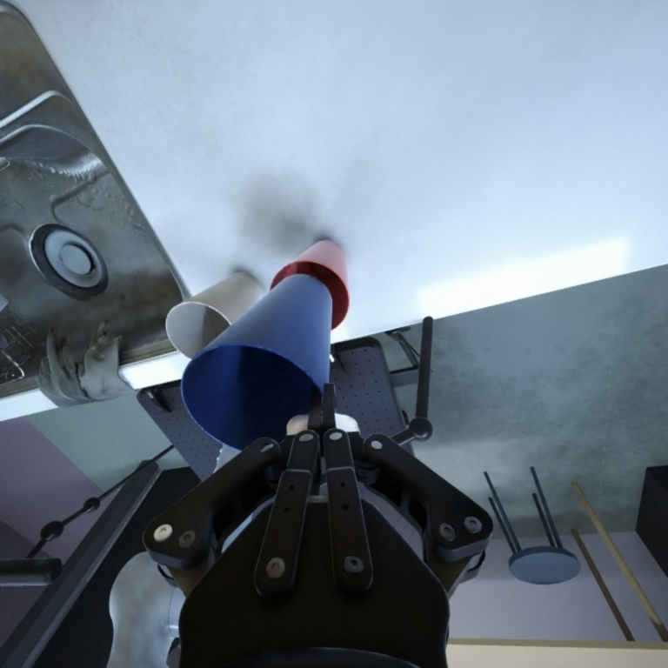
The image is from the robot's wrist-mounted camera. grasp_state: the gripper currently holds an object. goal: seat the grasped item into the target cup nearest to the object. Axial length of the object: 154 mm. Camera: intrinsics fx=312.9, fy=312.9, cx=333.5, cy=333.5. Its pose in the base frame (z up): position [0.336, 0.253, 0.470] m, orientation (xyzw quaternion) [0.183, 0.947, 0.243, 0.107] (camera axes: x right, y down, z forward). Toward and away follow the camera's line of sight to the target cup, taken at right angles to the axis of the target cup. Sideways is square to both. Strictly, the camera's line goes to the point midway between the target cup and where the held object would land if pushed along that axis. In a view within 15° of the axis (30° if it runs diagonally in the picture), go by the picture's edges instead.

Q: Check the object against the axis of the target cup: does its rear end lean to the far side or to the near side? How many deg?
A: 0°
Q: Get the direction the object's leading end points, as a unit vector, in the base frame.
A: [0.00, -0.01, -1.00]
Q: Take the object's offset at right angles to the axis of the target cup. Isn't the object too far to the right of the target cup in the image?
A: No
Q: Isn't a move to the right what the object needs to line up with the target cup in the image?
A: Yes
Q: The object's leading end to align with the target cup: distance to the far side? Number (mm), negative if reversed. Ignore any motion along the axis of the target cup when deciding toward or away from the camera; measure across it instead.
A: 9.4
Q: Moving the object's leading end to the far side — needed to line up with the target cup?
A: Yes
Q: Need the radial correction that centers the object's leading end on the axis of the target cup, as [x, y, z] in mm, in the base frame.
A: [3.7, 10.0, 0.0]
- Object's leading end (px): [303, 301]
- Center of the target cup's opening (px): [309, 300]
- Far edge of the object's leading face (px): [293, 323]
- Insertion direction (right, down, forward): [0.11, -0.50, 0.86]
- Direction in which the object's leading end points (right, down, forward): [0.12, -0.51, 0.85]
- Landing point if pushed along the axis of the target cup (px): [308, 291]
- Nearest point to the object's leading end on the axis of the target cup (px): [304, 310]
